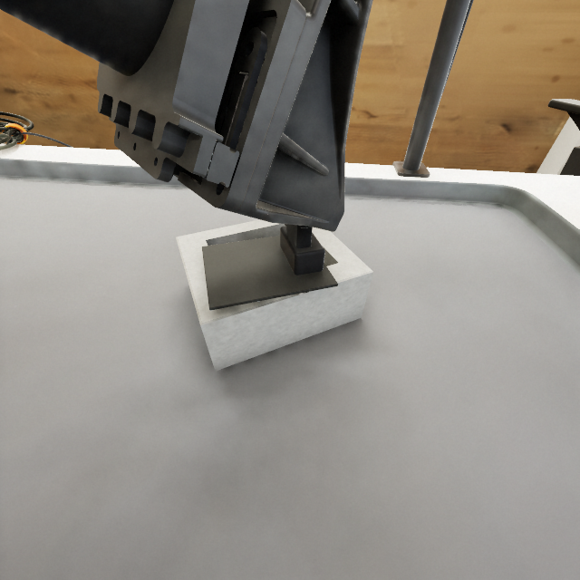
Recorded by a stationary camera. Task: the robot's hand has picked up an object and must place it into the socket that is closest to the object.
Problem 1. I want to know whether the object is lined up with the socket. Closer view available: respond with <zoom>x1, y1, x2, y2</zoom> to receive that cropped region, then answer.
<zoom>120, 130, 430, 440</zoom>
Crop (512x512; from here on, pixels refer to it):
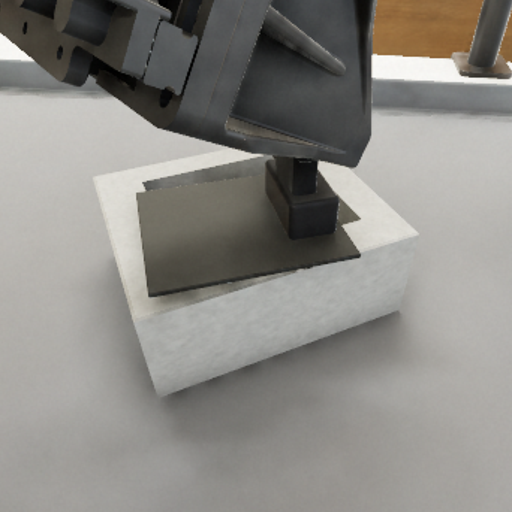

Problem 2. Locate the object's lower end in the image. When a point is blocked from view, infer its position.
[239, 224]

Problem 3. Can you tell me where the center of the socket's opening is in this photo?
[246, 199]

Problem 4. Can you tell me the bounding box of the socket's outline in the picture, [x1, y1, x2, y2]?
[141, 149, 362, 271]

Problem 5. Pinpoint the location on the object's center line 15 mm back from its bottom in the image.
[238, 190]

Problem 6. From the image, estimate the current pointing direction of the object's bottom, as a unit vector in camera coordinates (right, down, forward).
[-0.02, 0.75, 0.66]

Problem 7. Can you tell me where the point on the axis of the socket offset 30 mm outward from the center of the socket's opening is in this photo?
[242, 131]

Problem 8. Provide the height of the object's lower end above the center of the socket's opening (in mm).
3.2

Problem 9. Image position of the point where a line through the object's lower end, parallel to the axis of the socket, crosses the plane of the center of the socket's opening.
[240, 231]

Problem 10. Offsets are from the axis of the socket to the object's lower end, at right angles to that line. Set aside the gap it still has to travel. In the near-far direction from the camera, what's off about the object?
It's too near the camera.

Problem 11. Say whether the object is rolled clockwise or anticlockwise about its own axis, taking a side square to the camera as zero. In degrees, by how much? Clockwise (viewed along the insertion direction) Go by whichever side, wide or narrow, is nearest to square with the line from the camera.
11 degrees anticlockwise

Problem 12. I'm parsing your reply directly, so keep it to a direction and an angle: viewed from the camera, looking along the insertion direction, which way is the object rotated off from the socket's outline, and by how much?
clockwise 8°

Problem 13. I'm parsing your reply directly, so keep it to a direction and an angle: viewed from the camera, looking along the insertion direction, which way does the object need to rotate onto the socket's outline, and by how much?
counterclockwise 8°

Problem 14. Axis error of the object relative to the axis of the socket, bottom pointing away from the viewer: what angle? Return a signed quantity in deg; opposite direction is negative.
-1

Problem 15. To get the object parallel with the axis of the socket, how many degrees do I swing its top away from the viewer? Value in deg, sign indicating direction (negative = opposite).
-1

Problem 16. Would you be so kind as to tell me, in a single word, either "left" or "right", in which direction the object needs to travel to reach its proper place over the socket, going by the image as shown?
right

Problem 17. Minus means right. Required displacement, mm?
-3.2 mm

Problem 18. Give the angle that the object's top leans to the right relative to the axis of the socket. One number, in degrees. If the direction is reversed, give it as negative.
1

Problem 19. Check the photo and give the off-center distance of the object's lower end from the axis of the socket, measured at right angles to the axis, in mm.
21.0
